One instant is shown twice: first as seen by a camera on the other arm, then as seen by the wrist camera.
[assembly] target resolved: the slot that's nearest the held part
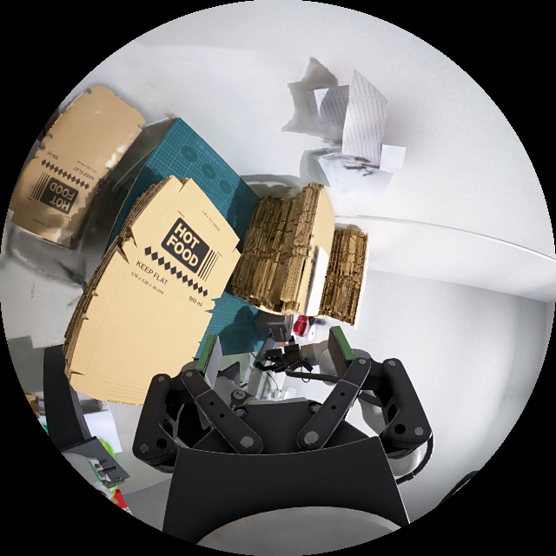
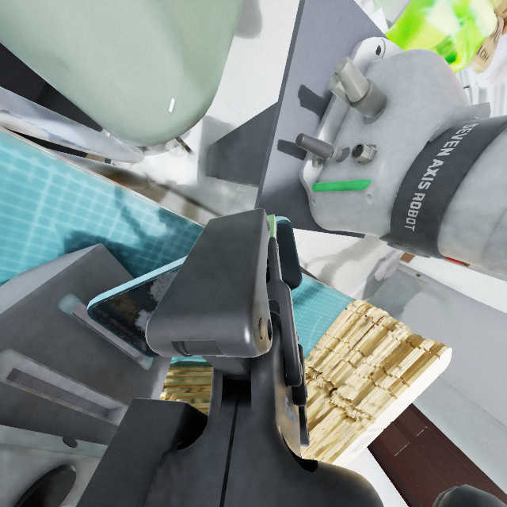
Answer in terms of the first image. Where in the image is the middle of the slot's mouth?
(272, 333)
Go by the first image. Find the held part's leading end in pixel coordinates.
(272, 336)
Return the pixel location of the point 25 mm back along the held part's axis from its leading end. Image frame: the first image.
(270, 341)
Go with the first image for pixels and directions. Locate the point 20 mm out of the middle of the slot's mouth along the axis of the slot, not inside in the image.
(271, 337)
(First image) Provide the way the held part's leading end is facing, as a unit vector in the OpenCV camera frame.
[0.36, -0.63, 0.69]
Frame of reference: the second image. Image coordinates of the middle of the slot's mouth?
(115, 337)
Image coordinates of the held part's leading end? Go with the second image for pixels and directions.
(121, 335)
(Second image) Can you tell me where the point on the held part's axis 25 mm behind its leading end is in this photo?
(150, 321)
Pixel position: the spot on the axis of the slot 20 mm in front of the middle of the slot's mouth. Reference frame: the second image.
(135, 331)
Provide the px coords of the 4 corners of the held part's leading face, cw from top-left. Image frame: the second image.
(89, 305), (149, 349), (147, 358), (83, 315)
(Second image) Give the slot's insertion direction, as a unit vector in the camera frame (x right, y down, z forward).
[-0.95, 0.29, 0.10]
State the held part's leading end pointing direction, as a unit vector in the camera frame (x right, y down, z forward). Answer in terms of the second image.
[-0.90, 0.42, -0.10]
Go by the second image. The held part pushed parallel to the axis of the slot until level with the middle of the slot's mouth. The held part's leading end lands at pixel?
(110, 338)
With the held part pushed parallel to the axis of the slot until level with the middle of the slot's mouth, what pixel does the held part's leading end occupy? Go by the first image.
(272, 334)
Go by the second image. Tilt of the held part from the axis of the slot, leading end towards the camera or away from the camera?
towards
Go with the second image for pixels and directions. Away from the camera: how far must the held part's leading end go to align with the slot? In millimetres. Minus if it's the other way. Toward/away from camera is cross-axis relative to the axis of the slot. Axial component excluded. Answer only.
3.7
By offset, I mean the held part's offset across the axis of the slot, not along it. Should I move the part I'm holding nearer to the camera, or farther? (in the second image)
I should move it farther.
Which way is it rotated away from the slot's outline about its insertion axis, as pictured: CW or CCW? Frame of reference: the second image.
CCW
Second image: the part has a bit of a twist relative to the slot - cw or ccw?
ccw
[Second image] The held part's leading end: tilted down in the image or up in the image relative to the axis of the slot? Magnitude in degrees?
11° down
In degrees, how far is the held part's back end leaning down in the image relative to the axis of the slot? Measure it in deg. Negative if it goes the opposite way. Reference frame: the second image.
-11
